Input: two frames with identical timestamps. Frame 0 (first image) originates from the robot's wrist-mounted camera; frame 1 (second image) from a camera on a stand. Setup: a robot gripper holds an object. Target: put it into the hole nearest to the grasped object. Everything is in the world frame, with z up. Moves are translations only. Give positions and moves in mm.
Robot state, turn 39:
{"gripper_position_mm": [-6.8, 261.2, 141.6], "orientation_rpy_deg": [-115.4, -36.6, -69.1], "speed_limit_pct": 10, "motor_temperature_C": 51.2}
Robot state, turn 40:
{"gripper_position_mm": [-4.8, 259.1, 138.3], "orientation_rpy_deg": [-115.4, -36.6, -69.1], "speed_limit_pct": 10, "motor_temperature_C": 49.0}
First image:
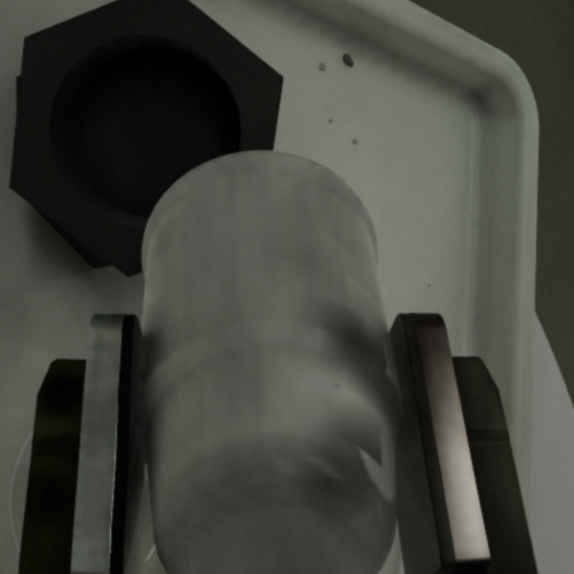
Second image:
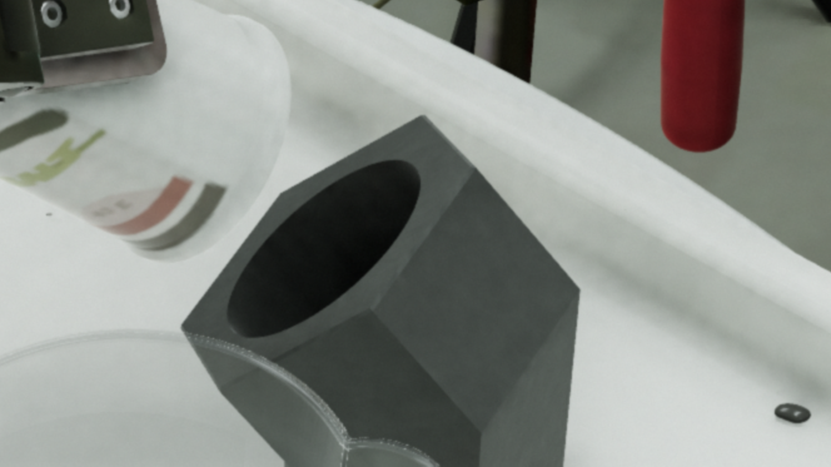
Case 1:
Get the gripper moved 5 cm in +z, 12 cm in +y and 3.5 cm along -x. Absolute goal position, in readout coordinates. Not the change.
[-39.8, 379.1, 188.3]
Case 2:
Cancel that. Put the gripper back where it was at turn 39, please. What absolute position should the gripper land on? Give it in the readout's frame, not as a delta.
[-6.8, 261.2, 141.6]
